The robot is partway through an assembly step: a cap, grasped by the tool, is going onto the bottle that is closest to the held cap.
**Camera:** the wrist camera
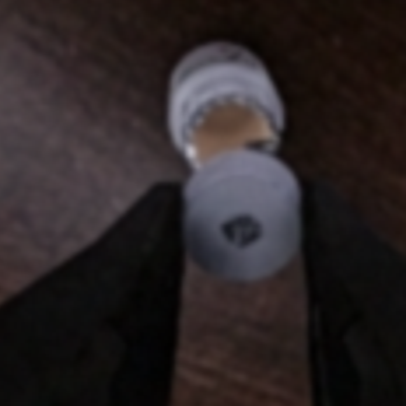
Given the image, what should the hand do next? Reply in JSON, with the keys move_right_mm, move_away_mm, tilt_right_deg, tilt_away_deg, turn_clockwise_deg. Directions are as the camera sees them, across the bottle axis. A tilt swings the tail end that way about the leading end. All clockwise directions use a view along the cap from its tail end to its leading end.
{"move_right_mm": 0.5, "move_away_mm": -10.0, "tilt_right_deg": 6, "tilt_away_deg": -3, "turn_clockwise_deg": 0}
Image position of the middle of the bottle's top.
(231,142)
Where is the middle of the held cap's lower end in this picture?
(242,202)
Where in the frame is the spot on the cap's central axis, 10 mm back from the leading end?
(242,226)
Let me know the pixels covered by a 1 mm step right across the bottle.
4.3
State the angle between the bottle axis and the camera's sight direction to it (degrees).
19.5
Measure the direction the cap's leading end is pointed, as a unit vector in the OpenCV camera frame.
[0.00, -0.40, 0.92]
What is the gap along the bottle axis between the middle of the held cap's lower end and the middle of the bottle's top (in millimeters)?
12.0
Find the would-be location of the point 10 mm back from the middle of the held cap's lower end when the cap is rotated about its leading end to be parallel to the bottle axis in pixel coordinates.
(247,222)
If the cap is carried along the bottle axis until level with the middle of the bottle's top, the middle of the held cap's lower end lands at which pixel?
(238,182)
